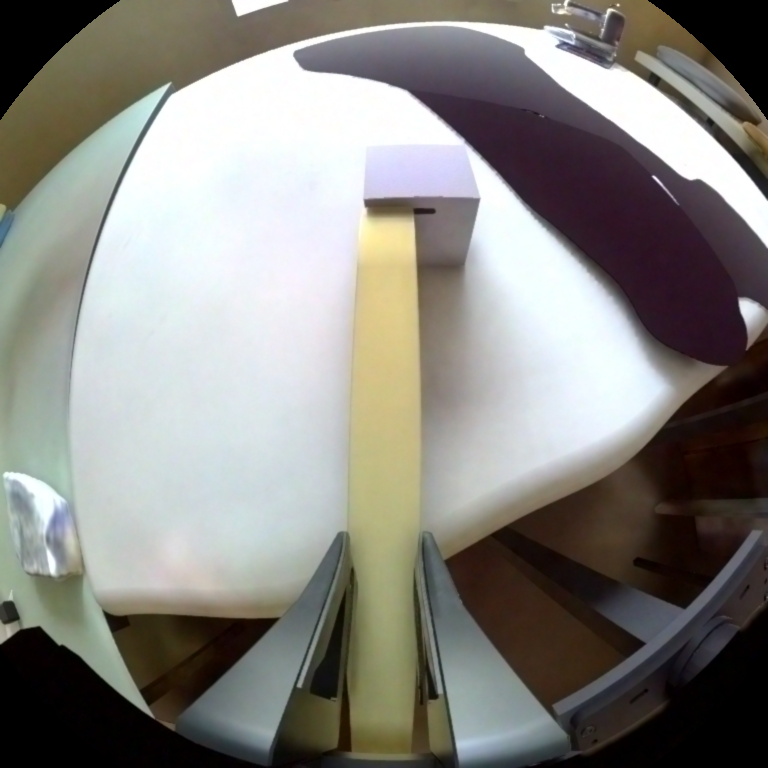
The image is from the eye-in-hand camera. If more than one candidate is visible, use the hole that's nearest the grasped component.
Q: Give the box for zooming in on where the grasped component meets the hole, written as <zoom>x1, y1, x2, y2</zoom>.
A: <zoom>290, 150, 500, 360</zoom>
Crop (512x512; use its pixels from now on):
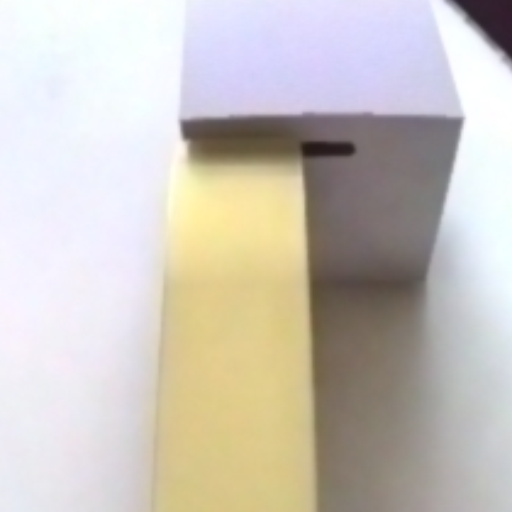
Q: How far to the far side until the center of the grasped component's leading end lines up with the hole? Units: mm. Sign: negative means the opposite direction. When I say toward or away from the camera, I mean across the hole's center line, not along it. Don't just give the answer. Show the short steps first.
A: Leading end at (237, 143), hole at (289, 149)
Gap along the axis ≈ 0.6 mm
Pushed straight in, it lands at (237, 141)
Its miss has a component of 10.0 px to the near side
Scale that way ≈ 3.35 px/mm
Offset = 10.0 / 3.35 = 3.0 mm
So: 3.0
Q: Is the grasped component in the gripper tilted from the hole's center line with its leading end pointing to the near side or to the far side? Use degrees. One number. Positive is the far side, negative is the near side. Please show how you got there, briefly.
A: If it were straight, the grasped component would be seen about 43° from end-on
It's seen about 43° from end-on
Its rear end leans 43 - 43 = 0°
So: 0
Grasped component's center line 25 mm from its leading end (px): (236, 231)
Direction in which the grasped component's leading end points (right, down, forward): [0.01, -0.96, 0.27]
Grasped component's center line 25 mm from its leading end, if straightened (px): (238, 232)
